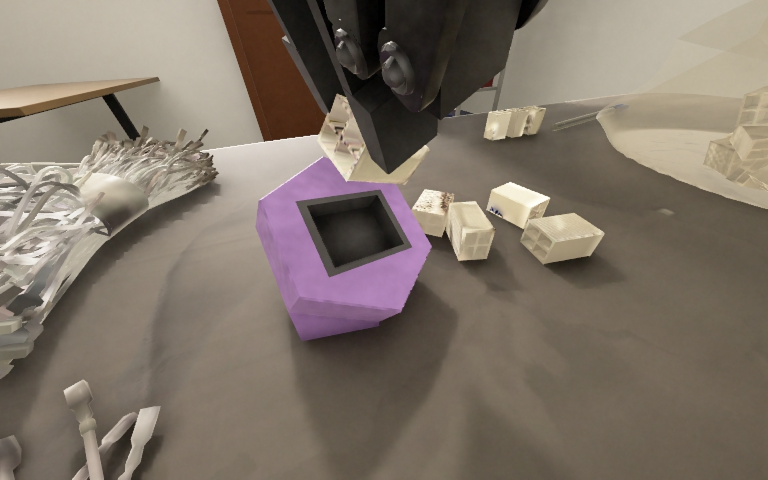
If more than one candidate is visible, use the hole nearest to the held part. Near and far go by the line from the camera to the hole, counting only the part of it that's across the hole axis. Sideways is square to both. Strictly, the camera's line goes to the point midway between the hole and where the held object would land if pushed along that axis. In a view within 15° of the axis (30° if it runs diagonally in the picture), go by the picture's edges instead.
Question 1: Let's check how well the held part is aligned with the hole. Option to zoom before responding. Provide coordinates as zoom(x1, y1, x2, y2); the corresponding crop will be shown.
zoom(230, 100, 430, 300)
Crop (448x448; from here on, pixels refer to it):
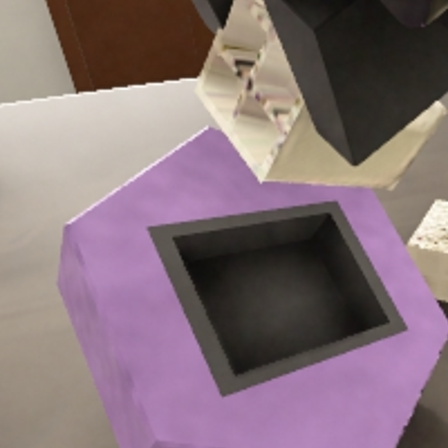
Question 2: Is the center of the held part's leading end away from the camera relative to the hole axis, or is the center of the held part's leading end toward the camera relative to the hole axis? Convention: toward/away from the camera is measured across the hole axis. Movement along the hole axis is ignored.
away
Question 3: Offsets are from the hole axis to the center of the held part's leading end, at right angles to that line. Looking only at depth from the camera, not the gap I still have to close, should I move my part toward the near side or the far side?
Toward the near side.
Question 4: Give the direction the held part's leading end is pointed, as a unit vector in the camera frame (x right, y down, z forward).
[-0.50, 0.64, 0.58]
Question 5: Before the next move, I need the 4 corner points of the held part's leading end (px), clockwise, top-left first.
(194, 90), (327, 117), (391, 191), (261, 183)
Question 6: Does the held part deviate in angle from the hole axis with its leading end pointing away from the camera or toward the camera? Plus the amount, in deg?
toward, 15.3°
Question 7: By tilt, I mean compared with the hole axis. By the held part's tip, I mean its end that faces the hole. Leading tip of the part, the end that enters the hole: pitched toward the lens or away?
Toward the lens
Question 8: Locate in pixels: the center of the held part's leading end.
(300, 145)
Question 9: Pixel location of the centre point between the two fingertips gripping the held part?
(326, 51)
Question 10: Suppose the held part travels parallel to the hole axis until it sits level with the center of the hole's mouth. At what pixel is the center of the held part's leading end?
(257, 218)
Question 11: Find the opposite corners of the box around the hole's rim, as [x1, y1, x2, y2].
[171, 212, 390, 375]
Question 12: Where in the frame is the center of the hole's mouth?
(288, 282)
